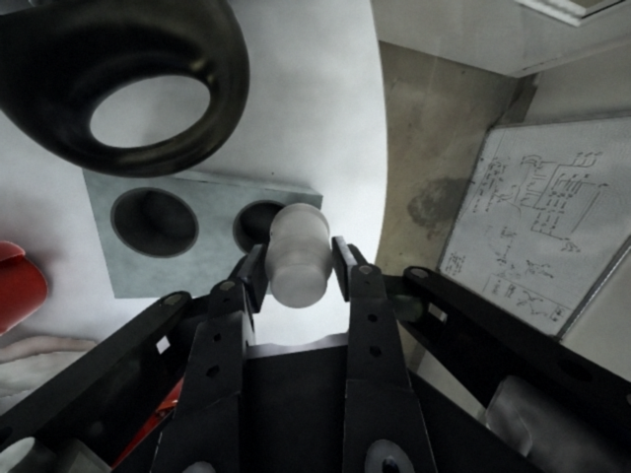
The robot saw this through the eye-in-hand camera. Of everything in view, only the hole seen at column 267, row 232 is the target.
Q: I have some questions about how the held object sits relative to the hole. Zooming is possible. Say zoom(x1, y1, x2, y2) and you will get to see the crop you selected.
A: zoom(220, 140, 410, 330)
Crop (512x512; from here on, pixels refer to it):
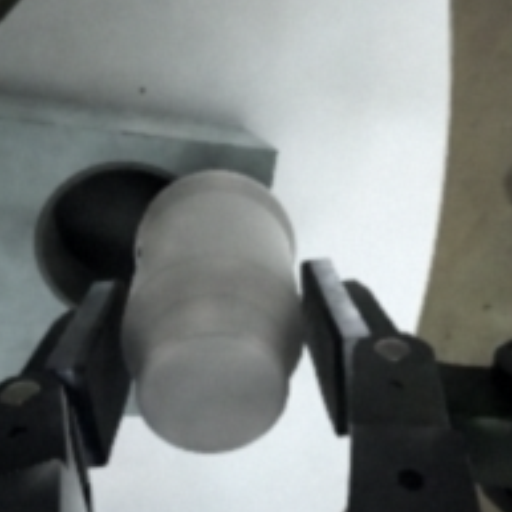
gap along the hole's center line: 5.3 mm
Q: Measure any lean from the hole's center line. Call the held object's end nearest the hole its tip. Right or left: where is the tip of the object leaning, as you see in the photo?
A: right
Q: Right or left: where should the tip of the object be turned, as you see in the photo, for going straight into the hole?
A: left
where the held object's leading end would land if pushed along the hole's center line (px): (213, 240)
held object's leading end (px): (216, 246)
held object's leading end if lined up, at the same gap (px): (127, 254)
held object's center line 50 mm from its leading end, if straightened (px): (256, 331)
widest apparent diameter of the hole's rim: 164 px
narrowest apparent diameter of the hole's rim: 150 px
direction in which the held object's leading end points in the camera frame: [-0.08, -0.39, 0.92]
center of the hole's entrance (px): (127, 247)
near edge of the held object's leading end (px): (200, 170)
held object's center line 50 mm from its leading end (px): (218, 335)
